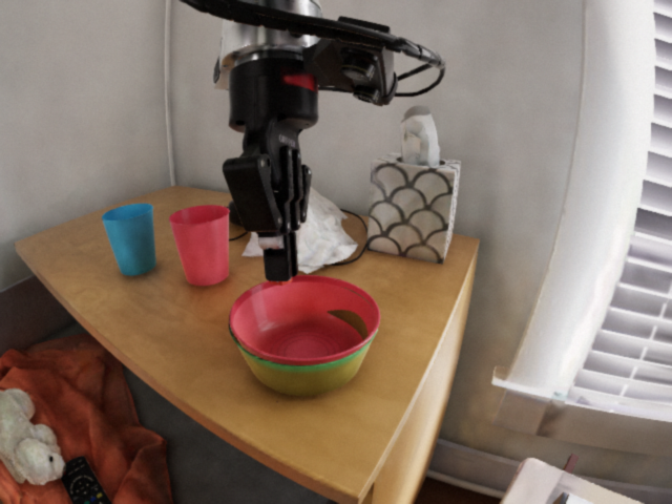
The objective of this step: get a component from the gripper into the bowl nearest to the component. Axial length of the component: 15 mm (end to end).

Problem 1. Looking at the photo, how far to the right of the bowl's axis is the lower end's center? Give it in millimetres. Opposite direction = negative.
-18.4
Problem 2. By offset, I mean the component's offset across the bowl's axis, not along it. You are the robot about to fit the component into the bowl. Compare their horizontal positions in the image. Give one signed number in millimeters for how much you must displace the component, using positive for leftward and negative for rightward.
-18.4 mm
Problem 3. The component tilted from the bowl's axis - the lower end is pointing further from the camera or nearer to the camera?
nearer
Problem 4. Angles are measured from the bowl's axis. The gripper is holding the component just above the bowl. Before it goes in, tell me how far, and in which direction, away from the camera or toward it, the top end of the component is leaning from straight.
16 degrees, away from the camera
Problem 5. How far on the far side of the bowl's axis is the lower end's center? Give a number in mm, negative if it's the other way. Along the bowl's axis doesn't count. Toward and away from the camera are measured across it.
27.2
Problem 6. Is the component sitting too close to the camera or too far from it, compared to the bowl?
Too far
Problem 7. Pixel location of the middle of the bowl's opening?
(304, 310)
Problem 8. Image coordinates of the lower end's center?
(280, 283)
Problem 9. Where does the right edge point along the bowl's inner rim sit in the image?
(375, 306)
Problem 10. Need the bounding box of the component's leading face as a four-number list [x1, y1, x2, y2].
[268, 280, 293, 286]
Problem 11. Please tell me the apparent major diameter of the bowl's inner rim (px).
145
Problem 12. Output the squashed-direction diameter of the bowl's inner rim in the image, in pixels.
81
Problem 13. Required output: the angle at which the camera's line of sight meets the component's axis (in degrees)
76
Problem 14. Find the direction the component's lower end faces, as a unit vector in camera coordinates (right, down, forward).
[0.05, 0.99, 0.16]
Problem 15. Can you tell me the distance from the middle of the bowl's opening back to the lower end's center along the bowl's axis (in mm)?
11.1
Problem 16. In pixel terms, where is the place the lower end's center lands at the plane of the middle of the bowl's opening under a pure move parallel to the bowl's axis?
(281, 294)
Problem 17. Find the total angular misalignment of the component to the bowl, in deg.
16
